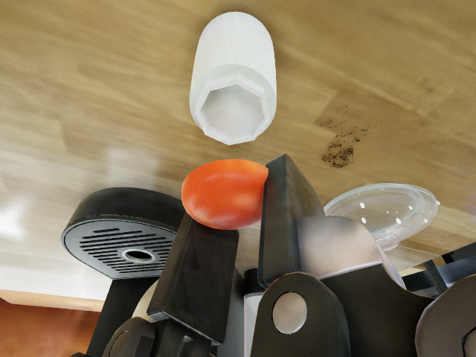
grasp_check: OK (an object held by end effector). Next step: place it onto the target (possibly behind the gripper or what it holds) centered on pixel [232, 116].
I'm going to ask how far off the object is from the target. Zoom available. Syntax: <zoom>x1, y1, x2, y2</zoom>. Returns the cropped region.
<zoom>80, 0, 330, 250</zoom>
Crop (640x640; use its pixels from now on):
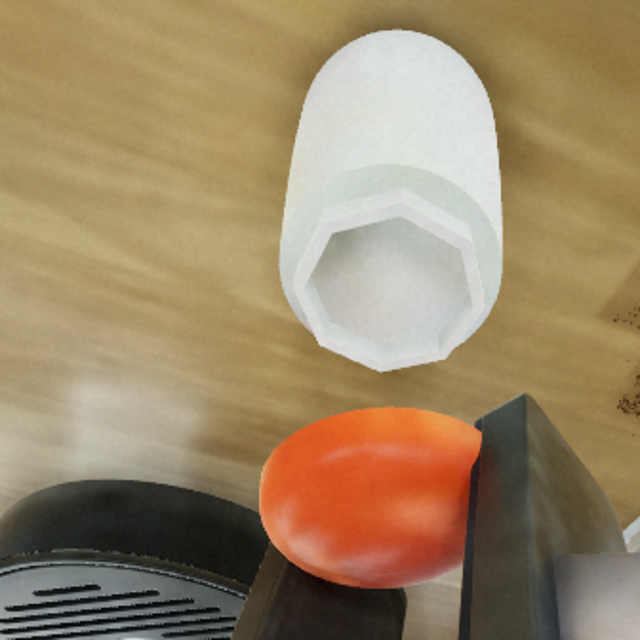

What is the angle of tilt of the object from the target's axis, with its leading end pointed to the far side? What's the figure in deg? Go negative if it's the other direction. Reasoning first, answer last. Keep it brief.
If it were straight, the object would be seen about 51° from end-on
It's seen about 55° from end-on
Its tail end leans 55 - 51 = 4° to the far side, so its leading end points to the near side
=> -4

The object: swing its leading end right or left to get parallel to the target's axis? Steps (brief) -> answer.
Leading end at (384, 486)
10 mm back along its center line: (388, 560)
If it were straight, that would be at (381, 557)
The difference has a component of 7.9 px right
At about 9.04 px/mm, that's 7.9 / 9.04 = 0.9 mm
Its tail end leans asin(0.9 / 10) = 5° that way, so its leading end points left
=> Right

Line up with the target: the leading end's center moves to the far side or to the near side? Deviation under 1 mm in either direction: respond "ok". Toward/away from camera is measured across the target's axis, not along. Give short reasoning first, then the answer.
Leading end at (384, 486), target at (389, 297)
Gap along the axis ≈ 18.3 mm
Pushed straight on, it lands at (388, 386)
Its miss has a component of 88.8 px to the far side
Scale that way ≈ 6.09 px/mm
Offset = 88.8 / 6.09 = 14.6 mm
=> Near side
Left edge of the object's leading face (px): (261, 489)
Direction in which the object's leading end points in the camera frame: [-0.07, -0.79, 0.61]
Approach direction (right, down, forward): [0.01, -0.74, 0.67]
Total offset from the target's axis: 14.6 mm
